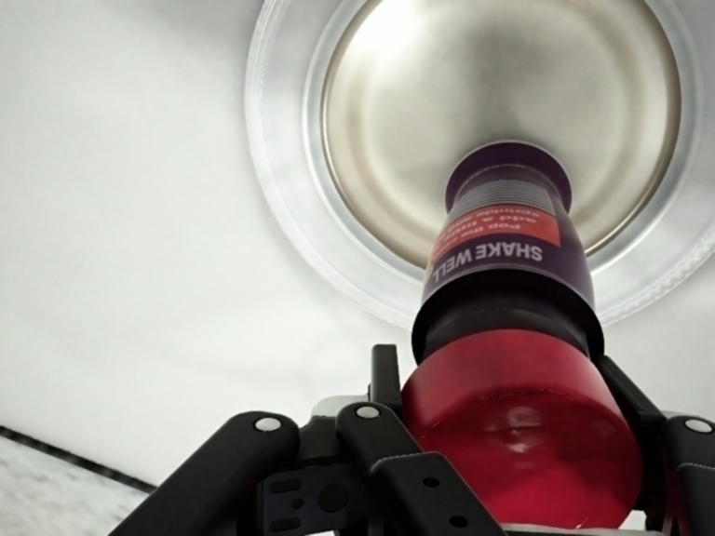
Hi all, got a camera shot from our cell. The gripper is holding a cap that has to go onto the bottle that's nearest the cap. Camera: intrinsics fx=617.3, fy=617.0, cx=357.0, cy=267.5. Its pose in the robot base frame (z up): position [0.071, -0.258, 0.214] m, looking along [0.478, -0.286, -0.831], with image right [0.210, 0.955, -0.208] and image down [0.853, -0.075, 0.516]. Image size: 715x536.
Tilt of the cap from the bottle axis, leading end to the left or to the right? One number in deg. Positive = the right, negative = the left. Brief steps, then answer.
Leading end at [500, 420]
20 mm back along its center line: [518, 483]
If it were straight, that would be at [499, 490]
The difference has a component of 19.0 px to the right
At about 5.04 px/mm, that's 19.0 / 5.04 = 3.8 mm
Its tail end leans asin(3.8 / 20) = 11° that way, so its leading end points to the left
Answer: -11
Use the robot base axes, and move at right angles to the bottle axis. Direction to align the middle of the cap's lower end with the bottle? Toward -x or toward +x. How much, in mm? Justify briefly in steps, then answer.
Move to the right ≈ 0.6 mm, along [0.11, 0.99, 0.00]
Move further from the camera ≈ -0.2 mm, along [0.99, -0.11, 0.00]
x: 0.6 × 0.11 + -0.2 × 0.99 = -0.1 mm
Answer: 0.1 mm -x
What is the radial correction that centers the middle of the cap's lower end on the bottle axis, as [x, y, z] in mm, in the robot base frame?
[-0.1, 0.6, 0.0]
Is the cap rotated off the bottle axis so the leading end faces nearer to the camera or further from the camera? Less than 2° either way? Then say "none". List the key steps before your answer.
If it were straight, the cap would be seen about 45° from end-on
It's seen about 40° from end-on
Its tail end leans 45 - 40 = 5° nearer to the camera, so its leading end points further from the camera
Answer: Further
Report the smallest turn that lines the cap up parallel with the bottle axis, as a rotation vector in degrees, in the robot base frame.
[11, 5, 0]
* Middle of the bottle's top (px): [504, 376]
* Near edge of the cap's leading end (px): [499, 328]
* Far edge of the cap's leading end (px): [501, 499]
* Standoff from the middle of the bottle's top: 15.1 mm
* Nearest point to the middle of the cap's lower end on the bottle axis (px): [503, 419]
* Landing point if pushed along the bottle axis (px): [501, 377]
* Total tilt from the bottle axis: 12°
